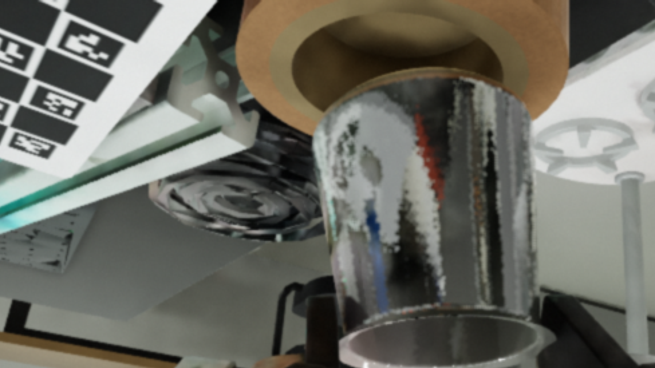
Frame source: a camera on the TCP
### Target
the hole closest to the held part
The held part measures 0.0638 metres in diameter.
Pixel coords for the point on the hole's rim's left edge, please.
(292, 75)

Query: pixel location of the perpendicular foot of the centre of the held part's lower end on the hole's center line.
(389, 129)

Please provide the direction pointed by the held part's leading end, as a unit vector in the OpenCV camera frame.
[0.01, -0.90, 0.43]

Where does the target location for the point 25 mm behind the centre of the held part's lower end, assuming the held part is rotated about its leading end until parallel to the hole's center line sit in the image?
(411, 205)

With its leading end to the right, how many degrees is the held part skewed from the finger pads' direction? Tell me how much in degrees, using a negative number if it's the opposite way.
0

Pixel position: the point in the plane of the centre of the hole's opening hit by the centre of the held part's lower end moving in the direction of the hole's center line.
(422, 80)

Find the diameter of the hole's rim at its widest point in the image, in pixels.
212

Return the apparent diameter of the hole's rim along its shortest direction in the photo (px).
119

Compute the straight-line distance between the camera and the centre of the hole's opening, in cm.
20.7 cm

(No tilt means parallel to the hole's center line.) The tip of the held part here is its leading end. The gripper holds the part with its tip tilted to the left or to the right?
The tip is tilted to the left.

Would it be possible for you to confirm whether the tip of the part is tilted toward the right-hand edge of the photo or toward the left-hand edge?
It is tilted toward the left-hand edge.

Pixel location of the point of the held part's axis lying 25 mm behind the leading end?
(423, 201)

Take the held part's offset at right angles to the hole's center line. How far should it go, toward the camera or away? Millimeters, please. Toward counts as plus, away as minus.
-1 mm

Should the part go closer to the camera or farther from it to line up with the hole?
Farther

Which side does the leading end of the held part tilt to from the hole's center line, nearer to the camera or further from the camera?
Further

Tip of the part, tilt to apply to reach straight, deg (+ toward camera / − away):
6°

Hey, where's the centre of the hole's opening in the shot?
(394, 81)

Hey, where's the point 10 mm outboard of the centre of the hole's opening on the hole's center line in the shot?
(391, 109)

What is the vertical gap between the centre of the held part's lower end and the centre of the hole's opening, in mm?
17
